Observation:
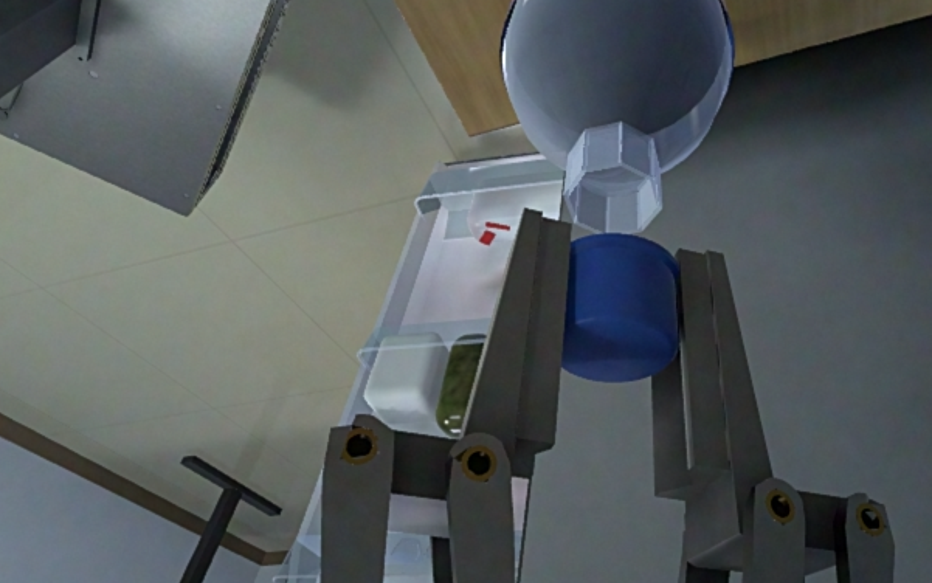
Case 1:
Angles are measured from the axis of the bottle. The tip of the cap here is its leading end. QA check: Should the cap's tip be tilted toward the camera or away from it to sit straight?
The tip should be tilted 6° away from the camera.
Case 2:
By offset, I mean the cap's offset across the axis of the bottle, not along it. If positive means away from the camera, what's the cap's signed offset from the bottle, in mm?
+4 mm
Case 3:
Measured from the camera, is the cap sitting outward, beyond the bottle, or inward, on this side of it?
Outward
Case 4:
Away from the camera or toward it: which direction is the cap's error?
Away from the camera.
